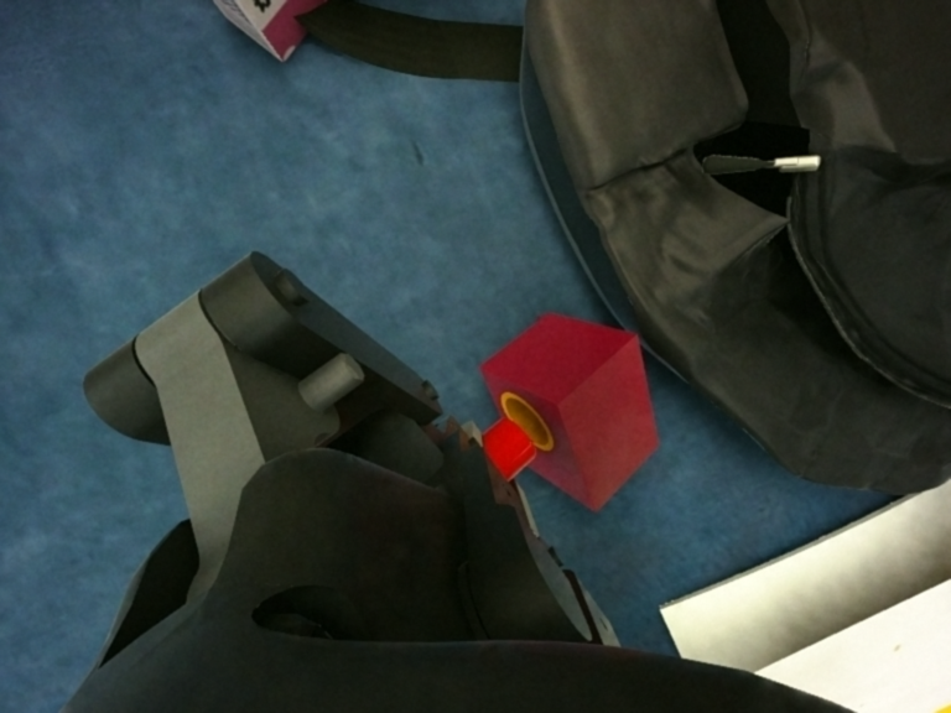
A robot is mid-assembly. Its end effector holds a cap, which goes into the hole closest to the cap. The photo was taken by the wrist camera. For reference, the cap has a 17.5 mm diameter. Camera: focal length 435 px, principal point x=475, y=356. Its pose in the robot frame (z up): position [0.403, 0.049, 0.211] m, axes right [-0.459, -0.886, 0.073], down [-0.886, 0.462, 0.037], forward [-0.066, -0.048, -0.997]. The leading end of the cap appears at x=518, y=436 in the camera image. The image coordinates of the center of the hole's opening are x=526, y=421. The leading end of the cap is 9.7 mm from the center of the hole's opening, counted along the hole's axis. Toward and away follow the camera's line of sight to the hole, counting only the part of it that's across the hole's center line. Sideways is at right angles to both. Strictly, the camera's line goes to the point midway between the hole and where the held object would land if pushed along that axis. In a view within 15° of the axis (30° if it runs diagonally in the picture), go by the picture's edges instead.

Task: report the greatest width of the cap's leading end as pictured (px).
51 px
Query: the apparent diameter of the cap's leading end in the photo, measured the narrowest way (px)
15 px
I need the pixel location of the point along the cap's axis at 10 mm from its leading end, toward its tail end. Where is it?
x=497, y=455
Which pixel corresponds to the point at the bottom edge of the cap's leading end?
x=535, y=456
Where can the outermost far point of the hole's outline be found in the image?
x=518, y=428
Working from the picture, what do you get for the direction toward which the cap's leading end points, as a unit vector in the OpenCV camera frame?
[0.75, -0.57, 0.34]
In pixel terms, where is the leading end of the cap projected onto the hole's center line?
x=507, y=437
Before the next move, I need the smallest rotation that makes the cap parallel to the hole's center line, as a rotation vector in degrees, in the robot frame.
[1, 0, 0]
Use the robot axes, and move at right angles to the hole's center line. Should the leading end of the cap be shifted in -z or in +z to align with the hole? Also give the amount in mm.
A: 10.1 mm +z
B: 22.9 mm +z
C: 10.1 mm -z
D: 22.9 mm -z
C
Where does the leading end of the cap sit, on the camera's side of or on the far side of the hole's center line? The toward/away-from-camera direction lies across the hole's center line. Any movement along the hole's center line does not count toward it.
camera's side
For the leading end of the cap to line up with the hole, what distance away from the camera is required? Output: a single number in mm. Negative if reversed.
10.5
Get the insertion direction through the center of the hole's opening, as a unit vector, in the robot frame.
[0.13, -0.94, -0.33]
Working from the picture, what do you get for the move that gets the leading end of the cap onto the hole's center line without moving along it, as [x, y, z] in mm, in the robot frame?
[-1.3, 3.3, -10.1]
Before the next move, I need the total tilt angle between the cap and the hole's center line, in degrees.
1°
